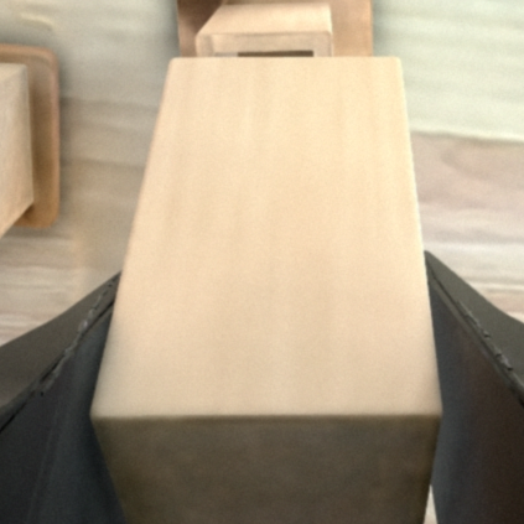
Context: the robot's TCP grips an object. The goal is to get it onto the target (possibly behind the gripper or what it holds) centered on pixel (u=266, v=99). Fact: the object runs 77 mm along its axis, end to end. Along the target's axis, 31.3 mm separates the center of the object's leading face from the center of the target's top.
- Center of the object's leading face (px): (289, 148)
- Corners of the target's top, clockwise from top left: (193, 33), (333, 29), (336, 161), (203, 165)
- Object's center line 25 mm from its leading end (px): (286, 236)
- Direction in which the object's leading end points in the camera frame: [0.00, -0.69, 0.73]
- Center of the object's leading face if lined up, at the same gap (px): (257, 135)
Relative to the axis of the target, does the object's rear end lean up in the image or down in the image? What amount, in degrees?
22° down
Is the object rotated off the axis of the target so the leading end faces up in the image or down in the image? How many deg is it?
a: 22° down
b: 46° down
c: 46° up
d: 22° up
d
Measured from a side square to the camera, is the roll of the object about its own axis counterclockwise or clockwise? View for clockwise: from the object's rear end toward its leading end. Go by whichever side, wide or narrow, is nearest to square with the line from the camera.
Counterclockwise
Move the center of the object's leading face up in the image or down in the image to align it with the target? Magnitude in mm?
2.7 mm up
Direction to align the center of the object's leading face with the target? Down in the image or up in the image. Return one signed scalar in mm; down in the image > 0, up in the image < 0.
-2.7
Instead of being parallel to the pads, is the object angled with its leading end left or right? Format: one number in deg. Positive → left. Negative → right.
-1
